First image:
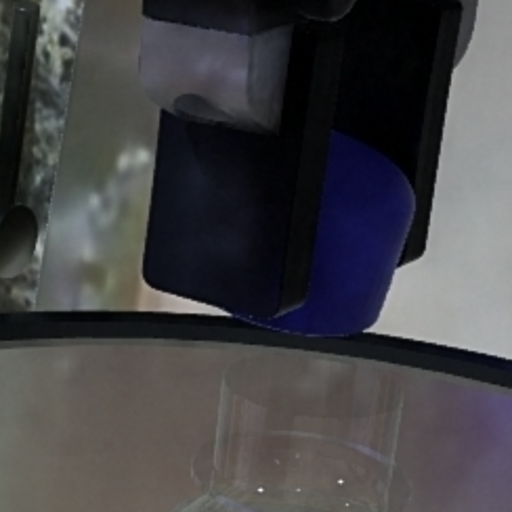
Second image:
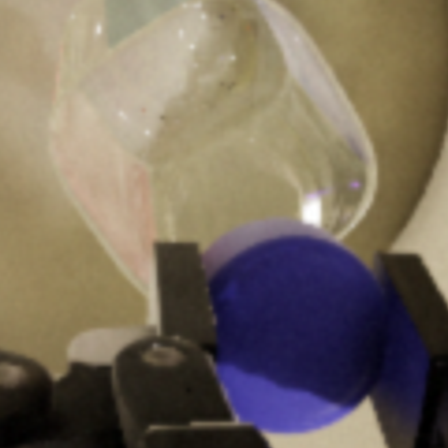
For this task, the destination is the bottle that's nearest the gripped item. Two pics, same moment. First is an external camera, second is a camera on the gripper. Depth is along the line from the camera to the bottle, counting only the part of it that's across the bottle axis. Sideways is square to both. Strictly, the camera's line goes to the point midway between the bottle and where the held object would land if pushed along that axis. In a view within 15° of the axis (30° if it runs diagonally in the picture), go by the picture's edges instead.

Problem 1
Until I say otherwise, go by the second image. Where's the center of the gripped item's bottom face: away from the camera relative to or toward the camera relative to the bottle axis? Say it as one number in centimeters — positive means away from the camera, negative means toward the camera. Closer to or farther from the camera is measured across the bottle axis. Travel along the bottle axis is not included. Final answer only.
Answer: +0.8
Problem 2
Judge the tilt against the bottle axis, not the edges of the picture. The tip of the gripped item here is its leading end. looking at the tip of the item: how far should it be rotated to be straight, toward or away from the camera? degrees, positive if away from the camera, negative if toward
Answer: -11.0°
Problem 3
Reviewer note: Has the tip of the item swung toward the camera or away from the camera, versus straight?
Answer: The tip has swung 11.0° away from the camera.
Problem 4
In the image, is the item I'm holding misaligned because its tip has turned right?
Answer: No
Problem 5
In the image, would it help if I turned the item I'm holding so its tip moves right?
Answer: Yes
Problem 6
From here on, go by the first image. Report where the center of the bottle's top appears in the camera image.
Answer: [312, 384]
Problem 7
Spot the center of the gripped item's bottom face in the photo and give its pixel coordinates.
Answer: [270, 282]
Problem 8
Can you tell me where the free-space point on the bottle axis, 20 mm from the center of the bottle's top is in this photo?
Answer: [330, 250]
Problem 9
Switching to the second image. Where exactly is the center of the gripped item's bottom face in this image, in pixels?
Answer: [275, 312]
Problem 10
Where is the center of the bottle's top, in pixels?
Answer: [245, 241]
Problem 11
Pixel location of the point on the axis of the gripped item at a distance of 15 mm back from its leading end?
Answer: [291, 335]
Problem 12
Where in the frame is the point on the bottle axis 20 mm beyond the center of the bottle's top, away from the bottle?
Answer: [262, 288]
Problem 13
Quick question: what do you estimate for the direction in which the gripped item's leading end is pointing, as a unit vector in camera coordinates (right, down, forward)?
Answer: [-0.02, -0.15, 0.99]
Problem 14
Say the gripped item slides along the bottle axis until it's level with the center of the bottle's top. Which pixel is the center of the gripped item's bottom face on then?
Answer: [262, 277]
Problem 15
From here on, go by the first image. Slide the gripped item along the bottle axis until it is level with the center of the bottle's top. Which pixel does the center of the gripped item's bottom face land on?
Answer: [259, 378]
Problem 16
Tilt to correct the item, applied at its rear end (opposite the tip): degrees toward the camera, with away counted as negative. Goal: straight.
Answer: -4.9°
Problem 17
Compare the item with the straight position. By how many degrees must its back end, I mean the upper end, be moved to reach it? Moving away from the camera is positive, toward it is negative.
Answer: +4.9°
